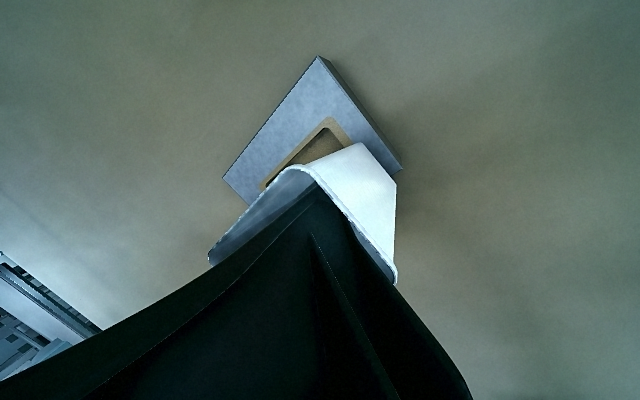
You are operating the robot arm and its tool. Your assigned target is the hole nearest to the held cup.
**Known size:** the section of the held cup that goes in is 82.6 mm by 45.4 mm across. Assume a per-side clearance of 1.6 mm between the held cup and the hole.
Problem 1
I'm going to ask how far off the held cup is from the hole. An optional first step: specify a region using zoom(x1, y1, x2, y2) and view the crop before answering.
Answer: zoom(210, 30, 490, 310)
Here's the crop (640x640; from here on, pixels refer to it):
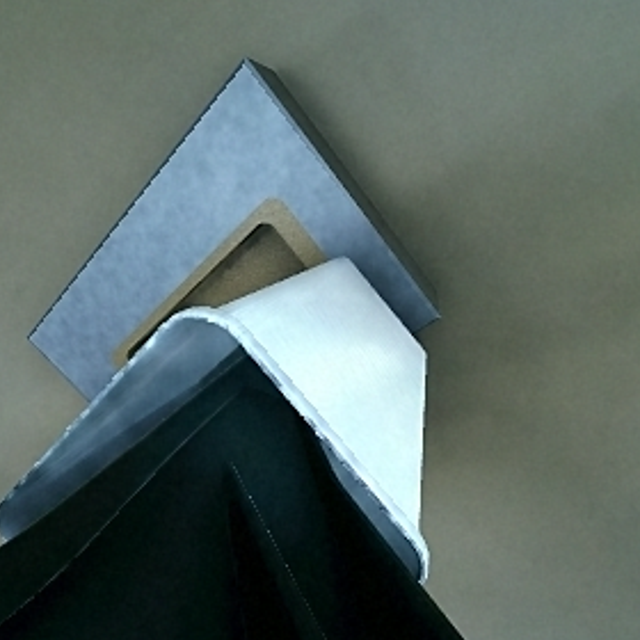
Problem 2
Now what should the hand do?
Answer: Swing the held cup's tail end 5 degrees right and 4 degrees toward the bottom of the picture, pivoting on its leading end. Roll it 3 degrees clockwise, as seen from its tail end. Move the held cup 28.3 mm left and 6.7 mm toward the top of the picture. Then push it straight in.
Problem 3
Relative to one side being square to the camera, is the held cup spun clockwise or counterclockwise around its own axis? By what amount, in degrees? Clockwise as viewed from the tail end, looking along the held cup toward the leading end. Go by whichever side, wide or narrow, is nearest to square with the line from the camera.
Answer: Clockwise, 12 degrees
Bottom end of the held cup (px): [297, 373]
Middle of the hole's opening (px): [227, 344]
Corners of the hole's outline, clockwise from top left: [122, 356], [266, 216], [357, 331], [199, 437]
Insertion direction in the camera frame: [0.30, -0.47, 0.83]
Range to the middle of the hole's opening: 17.1 cm
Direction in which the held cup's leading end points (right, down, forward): [0.39, -0.39, 0.84]
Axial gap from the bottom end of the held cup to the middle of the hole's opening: 2.6 mm
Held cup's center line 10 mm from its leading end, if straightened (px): [290, 385]
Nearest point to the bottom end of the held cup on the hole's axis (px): [225, 347]
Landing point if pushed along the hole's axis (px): [298, 370]
